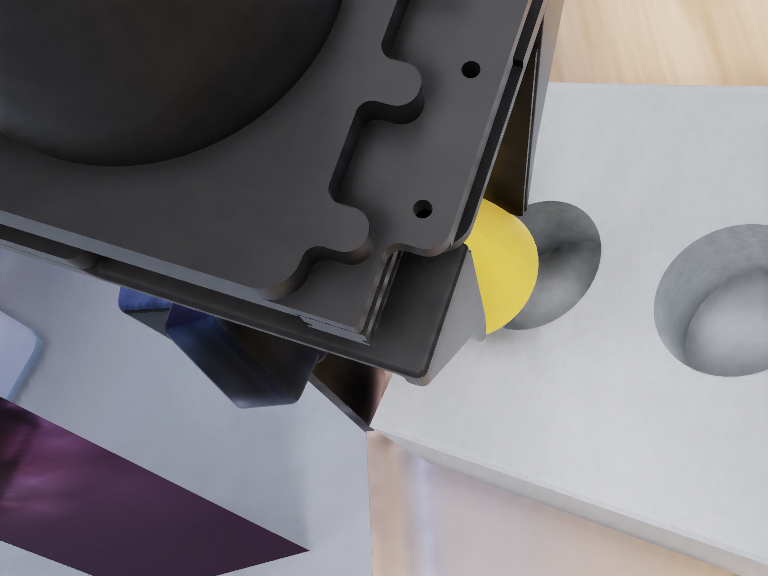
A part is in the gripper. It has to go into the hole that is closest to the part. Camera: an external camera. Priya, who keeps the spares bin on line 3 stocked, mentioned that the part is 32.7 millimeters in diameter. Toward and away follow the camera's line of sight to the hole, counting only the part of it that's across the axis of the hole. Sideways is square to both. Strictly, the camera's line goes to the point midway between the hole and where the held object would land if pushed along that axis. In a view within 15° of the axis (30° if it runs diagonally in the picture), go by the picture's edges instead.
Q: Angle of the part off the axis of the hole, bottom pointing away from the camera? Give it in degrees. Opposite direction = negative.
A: 10
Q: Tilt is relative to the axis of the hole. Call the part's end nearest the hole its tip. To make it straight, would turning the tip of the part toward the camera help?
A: Yes
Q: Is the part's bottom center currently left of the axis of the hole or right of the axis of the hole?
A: left
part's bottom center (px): [472, 272]
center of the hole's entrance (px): [532, 263]
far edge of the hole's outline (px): [493, 226]
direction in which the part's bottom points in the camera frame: [0.45, 0.33, 0.83]
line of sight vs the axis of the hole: 39°
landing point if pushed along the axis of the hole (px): [487, 286]
